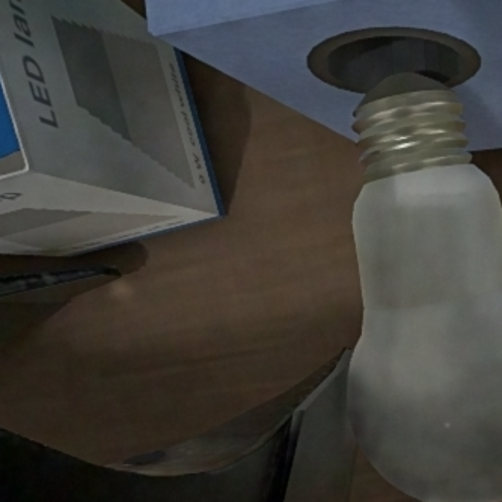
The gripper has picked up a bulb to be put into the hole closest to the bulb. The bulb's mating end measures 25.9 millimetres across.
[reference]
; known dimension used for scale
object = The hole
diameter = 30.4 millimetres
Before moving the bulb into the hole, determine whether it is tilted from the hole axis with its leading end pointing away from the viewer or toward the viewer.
Toward

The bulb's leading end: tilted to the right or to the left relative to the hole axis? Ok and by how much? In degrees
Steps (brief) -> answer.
Leading end at (400, 78)
50 mm back along its center line: (442, 294)
If it were straight, that would be at (411, 300)
The difference has a component of 31.9 px to the right
At about 4.17 px/mm, that's 31.9 / 4.17 = 7.6 mm
Its back end leans asin(7.6 / 50) = 9° that way, so its leading end points to the left
So: Left, 9°

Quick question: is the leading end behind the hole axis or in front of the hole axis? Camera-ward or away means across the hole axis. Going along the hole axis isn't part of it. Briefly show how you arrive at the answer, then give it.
Leading end at (400, 78), hole at (395, 67)
Gap along the axis ≈ 1.8 mm
Pushed straight in, it lands at (399, 69)
Its miss has a component of 2.8 px away from the viewer
Scale that way ≈ 1.76 px/mm
Offset = 2.8 / 1.76 = 1.6 mm
So: Behind

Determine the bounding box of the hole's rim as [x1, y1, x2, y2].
[324, 35, 464, 91]

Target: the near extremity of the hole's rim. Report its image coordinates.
(393, 35)

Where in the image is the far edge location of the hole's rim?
(396, 91)

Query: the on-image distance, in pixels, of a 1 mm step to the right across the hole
4.5
